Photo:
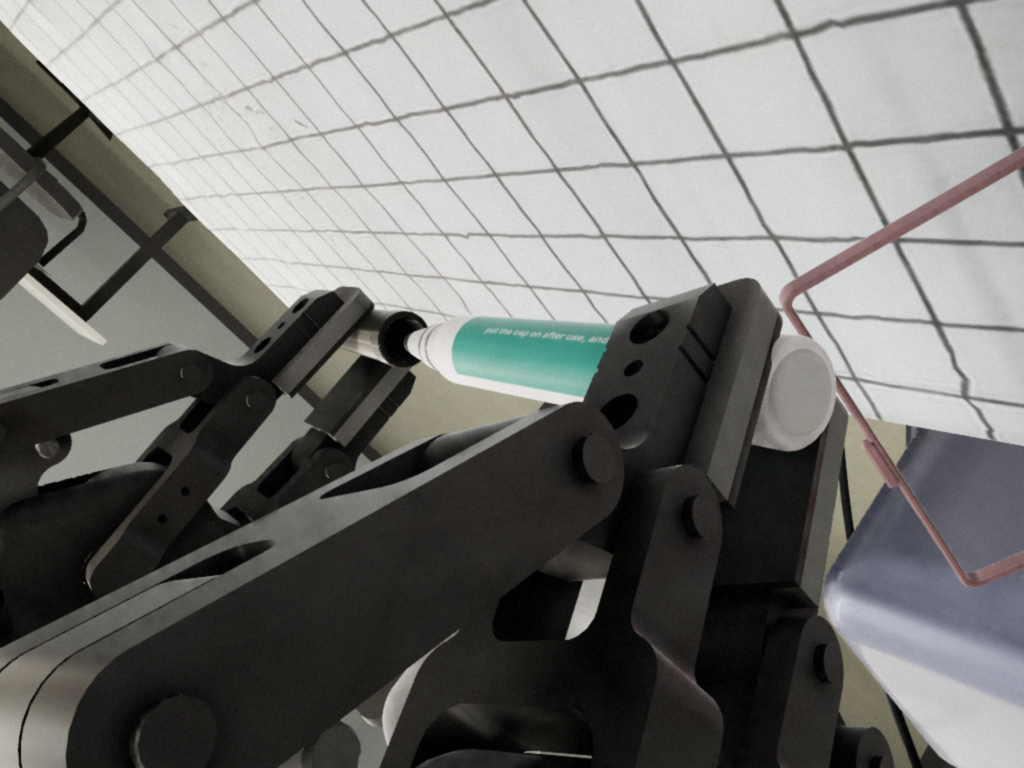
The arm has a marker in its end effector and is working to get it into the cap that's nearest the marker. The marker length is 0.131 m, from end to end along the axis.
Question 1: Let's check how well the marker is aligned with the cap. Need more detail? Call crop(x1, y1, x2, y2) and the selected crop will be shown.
crop(300, 280, 480, 460)
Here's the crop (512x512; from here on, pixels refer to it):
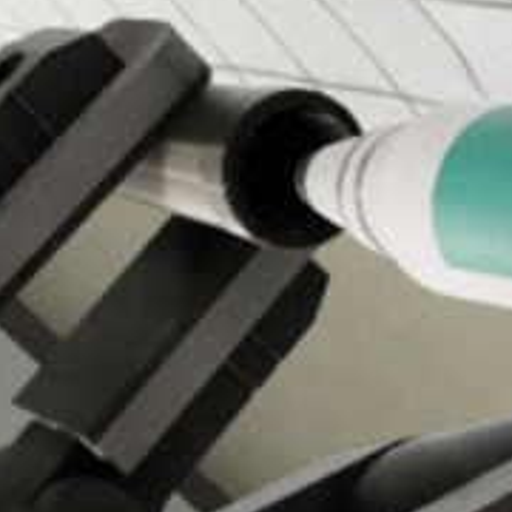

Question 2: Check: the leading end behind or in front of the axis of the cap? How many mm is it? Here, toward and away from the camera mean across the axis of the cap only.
8 mm in front

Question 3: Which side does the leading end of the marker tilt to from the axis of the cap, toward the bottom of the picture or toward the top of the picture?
down

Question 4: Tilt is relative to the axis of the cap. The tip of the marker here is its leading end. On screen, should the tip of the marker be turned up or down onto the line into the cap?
up

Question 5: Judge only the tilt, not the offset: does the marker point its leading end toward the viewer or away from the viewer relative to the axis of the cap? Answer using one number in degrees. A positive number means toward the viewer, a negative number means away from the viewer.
0

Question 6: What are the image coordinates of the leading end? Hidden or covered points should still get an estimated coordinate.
(301, 176)

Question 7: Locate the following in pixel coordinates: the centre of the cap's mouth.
(300, 170)

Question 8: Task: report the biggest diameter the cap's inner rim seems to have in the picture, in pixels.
130

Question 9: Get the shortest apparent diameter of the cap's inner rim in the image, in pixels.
117

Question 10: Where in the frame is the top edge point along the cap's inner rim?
(312, 106)

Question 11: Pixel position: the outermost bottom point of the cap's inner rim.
(287, 234)

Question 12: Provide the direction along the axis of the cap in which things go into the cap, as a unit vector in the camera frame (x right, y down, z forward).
[-0.52, -0.12, 0.84]

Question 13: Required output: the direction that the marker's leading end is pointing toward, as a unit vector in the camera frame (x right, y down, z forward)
[-0.52, -0.09, 0.85]

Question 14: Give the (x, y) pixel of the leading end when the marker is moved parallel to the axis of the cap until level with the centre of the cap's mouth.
(226, 161)

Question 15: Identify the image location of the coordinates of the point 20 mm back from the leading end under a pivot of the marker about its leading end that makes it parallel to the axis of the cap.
(401, 196)

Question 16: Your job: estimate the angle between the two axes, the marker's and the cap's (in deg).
2
